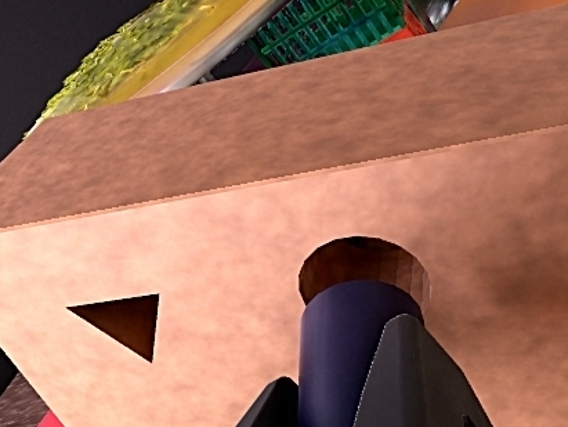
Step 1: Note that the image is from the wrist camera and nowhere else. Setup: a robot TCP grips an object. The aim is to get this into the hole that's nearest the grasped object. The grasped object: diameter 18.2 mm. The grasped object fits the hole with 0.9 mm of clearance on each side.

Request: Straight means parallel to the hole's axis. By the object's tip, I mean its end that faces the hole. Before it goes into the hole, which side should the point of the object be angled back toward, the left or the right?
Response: It should be angled back toward the right.

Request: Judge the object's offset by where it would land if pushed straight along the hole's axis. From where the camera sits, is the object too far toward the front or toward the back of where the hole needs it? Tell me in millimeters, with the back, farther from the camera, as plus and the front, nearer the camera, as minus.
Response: +3.1 mm

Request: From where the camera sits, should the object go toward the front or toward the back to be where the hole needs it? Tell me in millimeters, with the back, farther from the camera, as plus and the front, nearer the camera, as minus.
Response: -3.1 mm

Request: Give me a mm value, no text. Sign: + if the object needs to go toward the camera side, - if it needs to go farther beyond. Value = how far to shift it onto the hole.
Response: 3.1
